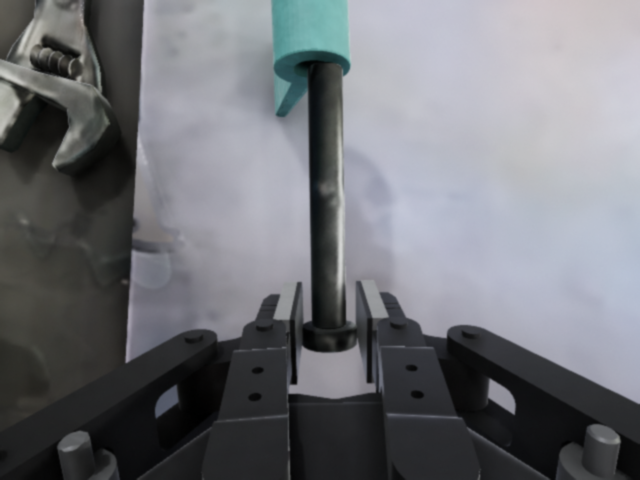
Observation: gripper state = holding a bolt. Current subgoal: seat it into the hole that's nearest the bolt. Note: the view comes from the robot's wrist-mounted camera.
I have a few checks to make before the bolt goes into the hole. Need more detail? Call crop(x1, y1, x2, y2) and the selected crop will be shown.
crop(210, 20, 430, 240)
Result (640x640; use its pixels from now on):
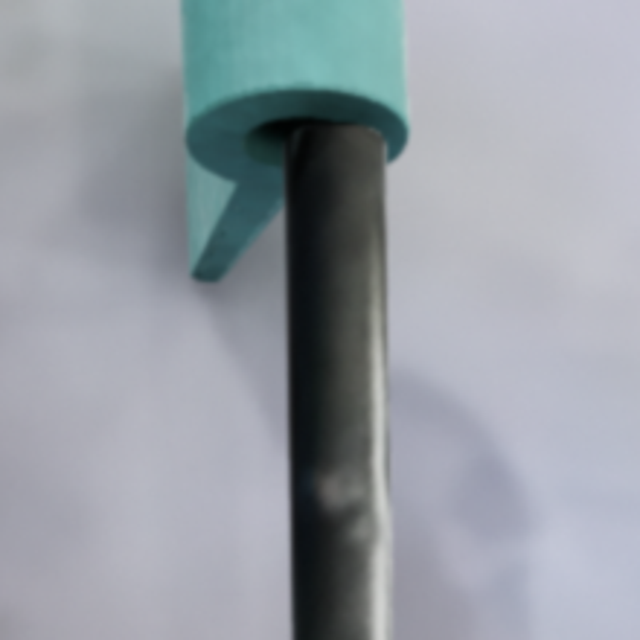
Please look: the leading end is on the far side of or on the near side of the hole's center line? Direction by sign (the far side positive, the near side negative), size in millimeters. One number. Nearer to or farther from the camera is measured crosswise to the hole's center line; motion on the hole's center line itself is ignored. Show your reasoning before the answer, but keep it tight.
Leading end at (334, 140), hole at (297, 143)
Gap along the axis ≈ 1.6 mm
Pushed straight in, it lands at (333, 128)
Its miss has a component of 13.7 px to the near side
Scale that way ≈ 3.47 px/mm
Offset = 13.7 / 3.47 = 3.9 mm
So: -3.9
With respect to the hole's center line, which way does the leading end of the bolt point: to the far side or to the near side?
Near side
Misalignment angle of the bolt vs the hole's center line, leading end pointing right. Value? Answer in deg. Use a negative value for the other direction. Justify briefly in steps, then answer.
Leading end at (334, 140)
50 mm back along its center line: (340, 526)
If it were straight, that would be at (350, 523)
The difference has a component of 9.0 px left
At about 7.68 px/mm, that's 9.0 / 7.68 = 1.2 mm
Its back end leans asin(1.2 / 50) = 1° that way, so its leading end points right
So: 1
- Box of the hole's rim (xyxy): [241, 117, 354, 168]
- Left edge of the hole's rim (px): (241, 146)
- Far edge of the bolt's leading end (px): (334, 158)
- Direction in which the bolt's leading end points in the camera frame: [-0.02, -1.00, -0.05]
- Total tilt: 5 deg
